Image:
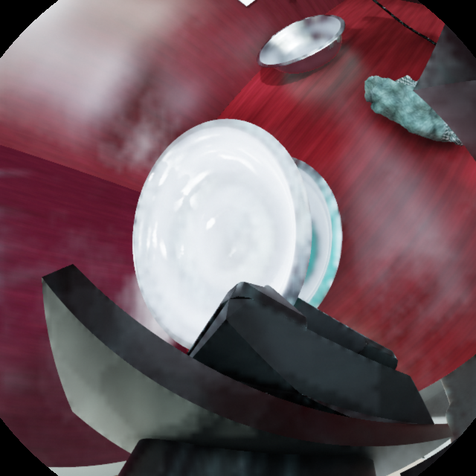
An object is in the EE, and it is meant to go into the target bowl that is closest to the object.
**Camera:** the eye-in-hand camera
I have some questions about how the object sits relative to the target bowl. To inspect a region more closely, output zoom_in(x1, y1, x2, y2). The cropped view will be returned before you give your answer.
zoom_in(130, 90, 420, 380)
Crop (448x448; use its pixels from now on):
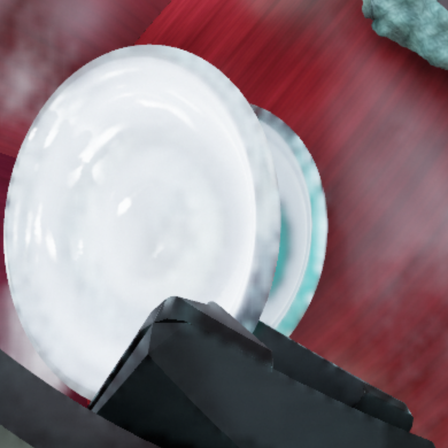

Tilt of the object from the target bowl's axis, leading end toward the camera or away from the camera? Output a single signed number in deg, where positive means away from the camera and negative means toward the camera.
10

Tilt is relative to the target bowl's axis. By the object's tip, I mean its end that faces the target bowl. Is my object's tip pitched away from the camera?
Yes.

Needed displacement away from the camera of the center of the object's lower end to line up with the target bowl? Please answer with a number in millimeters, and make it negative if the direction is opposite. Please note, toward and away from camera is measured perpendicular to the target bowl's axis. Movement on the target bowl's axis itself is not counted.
-1.4

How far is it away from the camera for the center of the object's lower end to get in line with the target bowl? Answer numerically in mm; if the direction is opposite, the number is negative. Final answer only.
-1.4
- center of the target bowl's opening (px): (174, 233)
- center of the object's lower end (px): (148, 227)
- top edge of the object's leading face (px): (168, 140)
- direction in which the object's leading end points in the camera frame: [0.58, 0.05, 0.82]
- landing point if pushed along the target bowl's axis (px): (172, 235)
